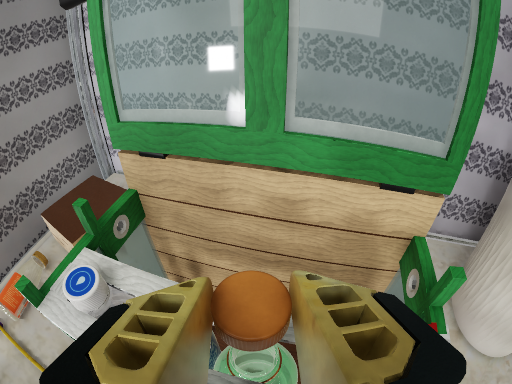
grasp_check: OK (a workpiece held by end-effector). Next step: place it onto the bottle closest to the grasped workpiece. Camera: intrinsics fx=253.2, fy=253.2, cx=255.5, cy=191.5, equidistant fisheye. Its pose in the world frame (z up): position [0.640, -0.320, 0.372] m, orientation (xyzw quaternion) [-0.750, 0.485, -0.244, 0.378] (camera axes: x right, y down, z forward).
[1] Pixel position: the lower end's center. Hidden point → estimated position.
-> (251, 316)

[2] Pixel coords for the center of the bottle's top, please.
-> (253, 352)

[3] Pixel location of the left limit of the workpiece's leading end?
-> (213, 316)

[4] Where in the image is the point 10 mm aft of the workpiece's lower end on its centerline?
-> (251, 305)

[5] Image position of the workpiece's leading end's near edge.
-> (252, 351)

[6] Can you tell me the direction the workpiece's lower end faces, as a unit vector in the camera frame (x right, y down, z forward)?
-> [0.00, 0.79, 0.62]

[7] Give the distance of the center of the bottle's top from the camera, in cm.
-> 13.5 cm

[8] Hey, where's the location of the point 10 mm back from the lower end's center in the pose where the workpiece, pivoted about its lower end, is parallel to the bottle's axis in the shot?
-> (251, 304)

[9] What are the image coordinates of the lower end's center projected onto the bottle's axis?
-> (252, 326)

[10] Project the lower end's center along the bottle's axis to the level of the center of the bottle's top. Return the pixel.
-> (252, 344)

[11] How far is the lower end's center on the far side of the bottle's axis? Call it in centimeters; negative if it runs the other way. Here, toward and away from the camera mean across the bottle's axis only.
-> 0.47

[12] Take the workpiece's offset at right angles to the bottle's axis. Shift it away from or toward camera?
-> Toward

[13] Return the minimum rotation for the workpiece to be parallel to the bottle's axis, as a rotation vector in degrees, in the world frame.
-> [-1, 1, 0]

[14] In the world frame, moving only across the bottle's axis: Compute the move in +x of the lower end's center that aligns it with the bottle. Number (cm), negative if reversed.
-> -0.40

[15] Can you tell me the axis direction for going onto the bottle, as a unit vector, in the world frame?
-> [0.00, 0.00, -1.00]

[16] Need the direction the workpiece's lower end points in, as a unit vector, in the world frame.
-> [0.02, 0.01, -1.00]

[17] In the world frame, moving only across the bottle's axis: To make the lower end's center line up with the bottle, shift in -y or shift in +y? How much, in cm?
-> -y, 0.24 cm

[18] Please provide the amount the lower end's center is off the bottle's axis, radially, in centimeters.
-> 0.47 cm
